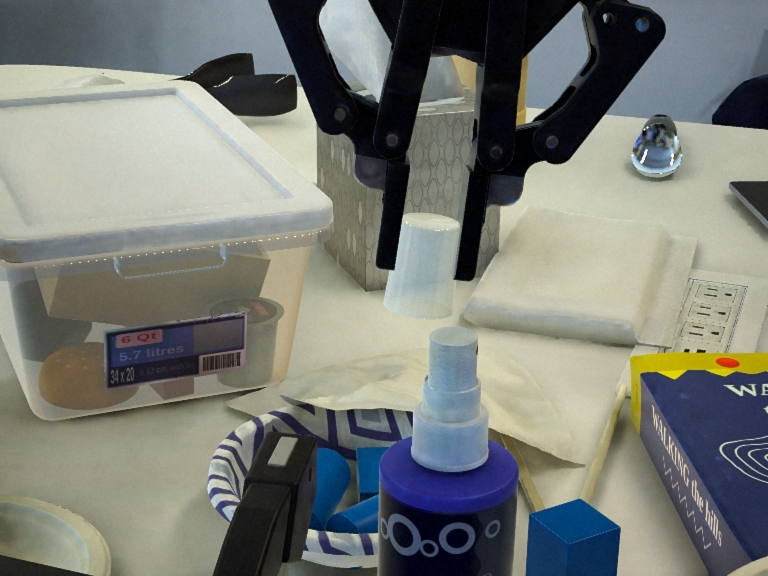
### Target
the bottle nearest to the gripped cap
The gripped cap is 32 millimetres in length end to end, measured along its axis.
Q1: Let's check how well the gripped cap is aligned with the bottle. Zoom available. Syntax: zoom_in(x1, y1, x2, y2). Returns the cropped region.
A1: zoom_in(280, 170, 510, 400)
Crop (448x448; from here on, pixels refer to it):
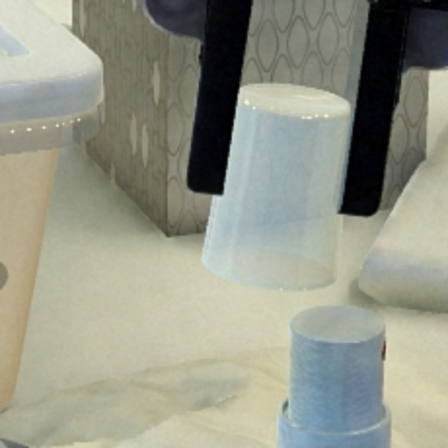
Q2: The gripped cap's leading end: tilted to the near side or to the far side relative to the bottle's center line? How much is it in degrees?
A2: 5 degrees to the near side
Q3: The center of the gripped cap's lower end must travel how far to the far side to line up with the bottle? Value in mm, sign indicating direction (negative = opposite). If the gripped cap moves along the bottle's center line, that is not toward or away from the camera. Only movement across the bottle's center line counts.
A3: 1.3
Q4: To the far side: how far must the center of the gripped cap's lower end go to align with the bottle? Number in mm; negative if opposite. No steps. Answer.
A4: 1.3
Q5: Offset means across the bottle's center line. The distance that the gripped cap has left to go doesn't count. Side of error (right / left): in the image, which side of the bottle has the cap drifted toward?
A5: Left
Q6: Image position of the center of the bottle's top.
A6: [337, 322]
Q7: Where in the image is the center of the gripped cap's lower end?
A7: [269, 268]
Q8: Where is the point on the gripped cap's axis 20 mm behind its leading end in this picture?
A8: [284, 161]
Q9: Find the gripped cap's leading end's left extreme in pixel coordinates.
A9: [201, 259]
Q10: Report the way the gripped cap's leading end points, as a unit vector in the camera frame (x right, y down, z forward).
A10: [-0.13, 0.95, 0.30]
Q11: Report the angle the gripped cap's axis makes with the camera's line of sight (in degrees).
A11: 72
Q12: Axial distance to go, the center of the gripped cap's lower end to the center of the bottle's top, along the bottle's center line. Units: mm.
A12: 10.5 mm
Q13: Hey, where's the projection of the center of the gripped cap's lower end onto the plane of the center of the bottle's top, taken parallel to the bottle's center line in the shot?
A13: [267, 322]
